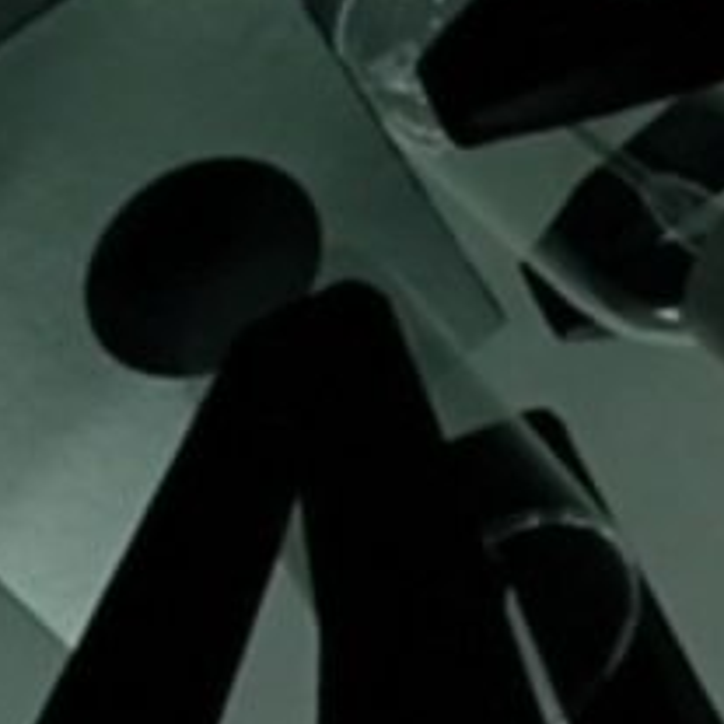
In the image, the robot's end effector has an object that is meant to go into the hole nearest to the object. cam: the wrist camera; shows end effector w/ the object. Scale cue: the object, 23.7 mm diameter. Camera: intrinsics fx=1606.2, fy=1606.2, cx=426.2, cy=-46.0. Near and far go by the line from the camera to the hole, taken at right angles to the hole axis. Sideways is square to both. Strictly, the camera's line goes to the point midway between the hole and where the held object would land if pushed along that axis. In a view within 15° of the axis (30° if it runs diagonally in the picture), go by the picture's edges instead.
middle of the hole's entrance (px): (207, 270)
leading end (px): (303, 357)
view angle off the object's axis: 40°
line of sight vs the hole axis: 37°
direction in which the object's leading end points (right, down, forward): [-0.45, -0.32, 0.84]
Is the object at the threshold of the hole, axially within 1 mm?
no
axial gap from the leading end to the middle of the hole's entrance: 24.2 mm
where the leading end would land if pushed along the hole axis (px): (216, 235)
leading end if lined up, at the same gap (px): (293, 395)
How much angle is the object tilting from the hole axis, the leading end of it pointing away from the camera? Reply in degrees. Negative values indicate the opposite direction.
1
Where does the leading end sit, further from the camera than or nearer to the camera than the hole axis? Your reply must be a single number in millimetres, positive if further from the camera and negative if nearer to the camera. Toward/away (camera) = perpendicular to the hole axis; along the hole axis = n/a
-3.1
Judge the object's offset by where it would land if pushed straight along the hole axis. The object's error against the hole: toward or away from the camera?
Toward
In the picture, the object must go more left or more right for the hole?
More left
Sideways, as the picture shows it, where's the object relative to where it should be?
Too far right
